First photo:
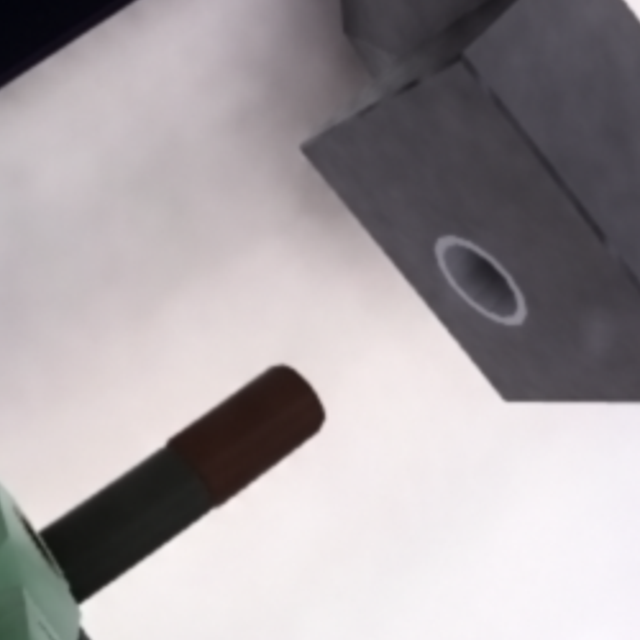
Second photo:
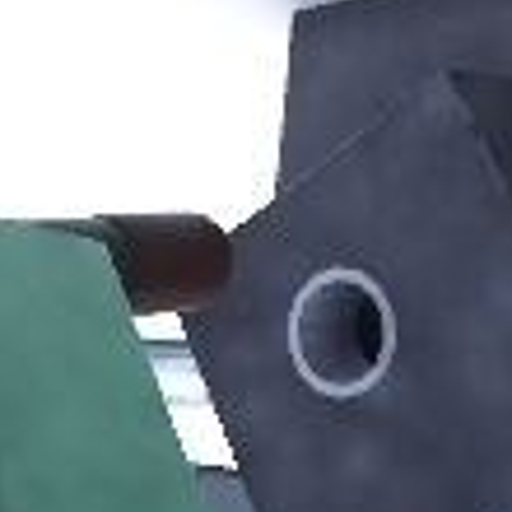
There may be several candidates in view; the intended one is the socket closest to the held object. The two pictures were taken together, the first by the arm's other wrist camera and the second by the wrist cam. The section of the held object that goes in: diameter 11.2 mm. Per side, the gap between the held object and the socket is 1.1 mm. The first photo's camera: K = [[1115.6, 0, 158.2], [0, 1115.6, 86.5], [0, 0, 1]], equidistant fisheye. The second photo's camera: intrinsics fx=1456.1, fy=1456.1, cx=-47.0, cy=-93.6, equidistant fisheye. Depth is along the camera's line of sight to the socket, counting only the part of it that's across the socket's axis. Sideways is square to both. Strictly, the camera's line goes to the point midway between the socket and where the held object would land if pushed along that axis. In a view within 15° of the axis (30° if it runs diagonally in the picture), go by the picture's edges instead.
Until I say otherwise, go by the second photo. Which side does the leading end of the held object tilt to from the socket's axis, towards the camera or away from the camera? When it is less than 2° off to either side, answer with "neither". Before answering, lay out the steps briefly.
If it were straight, the held object would be seen about 41° from end-on
It's seen about 31° from end-on
Its tail end leans 41 - 31 = 10° towards the camera, so its leading end points away from the camera
Final answer: away
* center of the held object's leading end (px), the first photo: x=302, y=393
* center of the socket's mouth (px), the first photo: x=479, y=281
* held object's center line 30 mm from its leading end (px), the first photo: x=125, y=522
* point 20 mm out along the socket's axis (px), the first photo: x=382, y=381
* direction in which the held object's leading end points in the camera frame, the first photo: [0.79, -0.45, 0.42]
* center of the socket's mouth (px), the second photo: x=340, y=332
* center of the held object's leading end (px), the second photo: x=196, y=259
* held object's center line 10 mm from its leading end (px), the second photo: x=147, y=264
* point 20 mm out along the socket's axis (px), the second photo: x=239, y=342
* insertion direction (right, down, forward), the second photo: [0.77, 0.16, 0.62]
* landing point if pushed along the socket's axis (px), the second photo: x=336, y=256
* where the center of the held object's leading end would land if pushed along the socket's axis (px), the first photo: x=433, y=264

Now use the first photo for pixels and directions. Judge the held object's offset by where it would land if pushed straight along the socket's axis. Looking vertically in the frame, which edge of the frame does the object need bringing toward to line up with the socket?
The bottom edge

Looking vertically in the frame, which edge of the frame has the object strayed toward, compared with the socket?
The top edge

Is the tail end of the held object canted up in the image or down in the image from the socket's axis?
up

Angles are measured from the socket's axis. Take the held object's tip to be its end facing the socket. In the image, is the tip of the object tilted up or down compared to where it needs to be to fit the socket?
down
